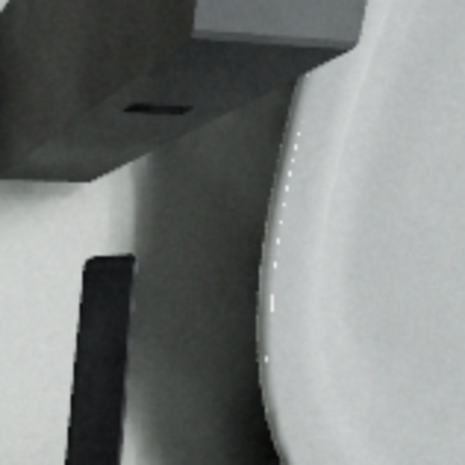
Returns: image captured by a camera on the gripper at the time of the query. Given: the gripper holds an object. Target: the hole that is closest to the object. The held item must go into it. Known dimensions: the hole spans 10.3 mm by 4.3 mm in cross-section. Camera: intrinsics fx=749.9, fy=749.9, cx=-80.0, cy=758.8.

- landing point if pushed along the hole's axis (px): (124, 108)
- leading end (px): (111, 255)
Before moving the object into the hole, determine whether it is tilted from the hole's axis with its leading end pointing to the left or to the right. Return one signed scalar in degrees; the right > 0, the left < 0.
0
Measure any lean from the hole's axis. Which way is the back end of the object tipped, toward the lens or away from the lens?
Toward the lens
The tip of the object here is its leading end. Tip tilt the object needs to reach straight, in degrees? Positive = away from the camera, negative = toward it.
-4°
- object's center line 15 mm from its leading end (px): (102, 359)
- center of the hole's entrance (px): (157, 109)
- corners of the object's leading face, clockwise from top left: (83, 255), (137, 252), (138, 255), (86, 258)
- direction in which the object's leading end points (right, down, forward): [0.00, -0.91, -0.41]
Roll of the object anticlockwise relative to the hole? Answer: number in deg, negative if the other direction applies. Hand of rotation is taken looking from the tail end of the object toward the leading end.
30
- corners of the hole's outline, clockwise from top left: (120, 111), (132, 103), (196, 107), (181, 115)
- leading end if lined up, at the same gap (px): (142, 255)
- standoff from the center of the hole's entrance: 18.5 mm
